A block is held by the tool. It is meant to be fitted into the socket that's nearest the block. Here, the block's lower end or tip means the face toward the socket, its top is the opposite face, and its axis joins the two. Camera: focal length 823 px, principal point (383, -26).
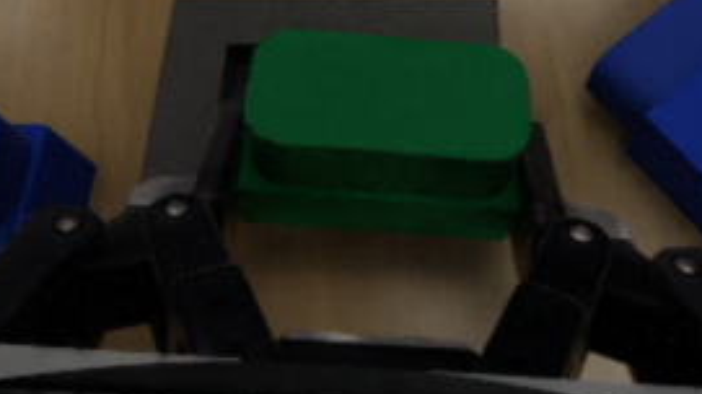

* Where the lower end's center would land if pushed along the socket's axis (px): (379, 179)
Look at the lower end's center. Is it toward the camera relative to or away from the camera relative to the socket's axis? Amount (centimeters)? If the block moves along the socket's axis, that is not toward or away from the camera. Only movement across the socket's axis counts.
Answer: 2.4 cm toward
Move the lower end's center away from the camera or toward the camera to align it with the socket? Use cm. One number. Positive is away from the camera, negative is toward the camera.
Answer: 2.4
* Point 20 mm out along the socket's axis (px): (327, 70)
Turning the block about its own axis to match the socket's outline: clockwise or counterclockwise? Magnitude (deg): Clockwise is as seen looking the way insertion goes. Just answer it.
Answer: 0.4° counterclockwise
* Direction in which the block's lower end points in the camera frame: [-0.07, 0.61, 0.79]
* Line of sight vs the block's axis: 24.5°
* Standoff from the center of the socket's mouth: 0.8 cm
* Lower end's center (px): (377, 170)
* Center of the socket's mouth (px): (336, 100)
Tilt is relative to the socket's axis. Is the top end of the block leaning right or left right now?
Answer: Right
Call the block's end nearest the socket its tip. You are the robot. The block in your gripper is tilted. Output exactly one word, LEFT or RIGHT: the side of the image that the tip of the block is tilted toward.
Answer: LEFT
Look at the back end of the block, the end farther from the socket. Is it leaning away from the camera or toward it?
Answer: Away
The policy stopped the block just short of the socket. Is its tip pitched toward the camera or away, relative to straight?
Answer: Its tip is pitched toward the camera.
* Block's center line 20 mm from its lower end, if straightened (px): (371, 144)
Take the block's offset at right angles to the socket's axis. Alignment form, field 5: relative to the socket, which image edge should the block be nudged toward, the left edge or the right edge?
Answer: Left edge
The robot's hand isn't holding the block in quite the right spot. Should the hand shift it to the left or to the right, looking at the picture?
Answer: It should shift it to the left.
